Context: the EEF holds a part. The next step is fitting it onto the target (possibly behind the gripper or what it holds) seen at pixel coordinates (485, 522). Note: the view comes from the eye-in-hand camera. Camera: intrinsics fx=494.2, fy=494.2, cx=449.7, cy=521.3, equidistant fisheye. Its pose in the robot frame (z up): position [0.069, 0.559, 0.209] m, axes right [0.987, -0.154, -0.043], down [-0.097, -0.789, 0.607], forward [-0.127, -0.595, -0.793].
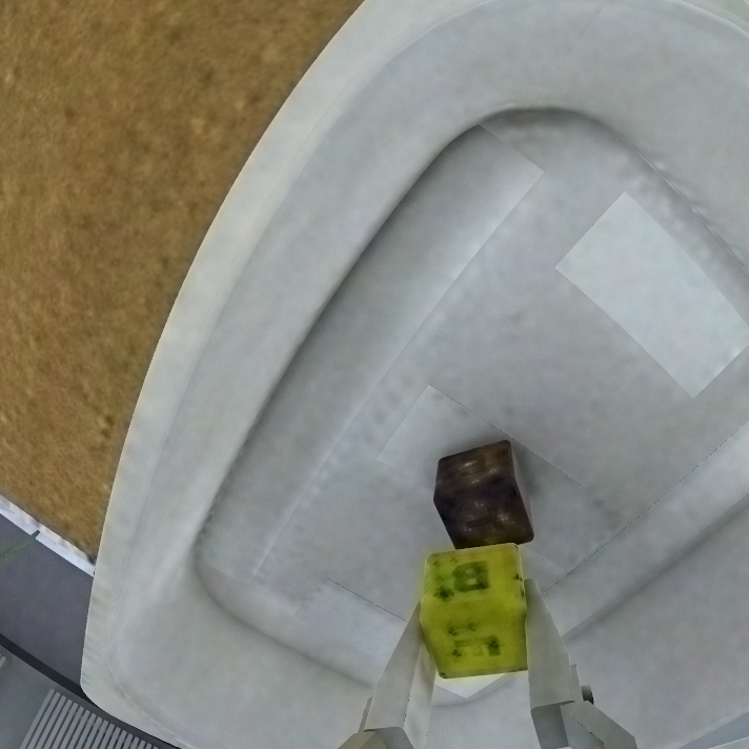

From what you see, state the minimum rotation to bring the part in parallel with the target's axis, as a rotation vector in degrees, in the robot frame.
[1, -1, 0]

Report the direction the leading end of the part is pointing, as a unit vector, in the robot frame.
[-0.02, -0.02, -1.00]

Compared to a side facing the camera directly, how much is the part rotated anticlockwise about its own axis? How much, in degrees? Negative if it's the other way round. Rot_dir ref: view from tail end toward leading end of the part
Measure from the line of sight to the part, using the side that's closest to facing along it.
8

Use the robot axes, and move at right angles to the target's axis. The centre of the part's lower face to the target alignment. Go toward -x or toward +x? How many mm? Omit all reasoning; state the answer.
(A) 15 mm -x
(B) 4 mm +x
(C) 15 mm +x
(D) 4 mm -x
B

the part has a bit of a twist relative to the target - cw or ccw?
cw

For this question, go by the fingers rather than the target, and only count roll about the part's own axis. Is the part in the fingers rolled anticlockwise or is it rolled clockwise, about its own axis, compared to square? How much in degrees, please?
clockwise, 6°

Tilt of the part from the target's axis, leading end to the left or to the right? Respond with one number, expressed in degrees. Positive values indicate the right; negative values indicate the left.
-1

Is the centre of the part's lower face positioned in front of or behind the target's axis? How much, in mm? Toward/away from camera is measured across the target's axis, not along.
behind, 10 mm

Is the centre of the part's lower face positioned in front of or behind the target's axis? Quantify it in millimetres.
behind, 10 mm

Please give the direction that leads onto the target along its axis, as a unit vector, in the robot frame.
[0.00, 0.00, -1.00]
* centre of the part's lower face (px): [477, 579]
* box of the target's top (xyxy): [432, 479, 534, 560]
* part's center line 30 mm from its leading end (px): [479, 634]
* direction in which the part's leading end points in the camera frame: [0.03, -0.59, 0.81]
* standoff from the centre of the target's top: 24 mm
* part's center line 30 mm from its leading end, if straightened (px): [477, 636]
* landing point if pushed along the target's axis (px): [477, 541]
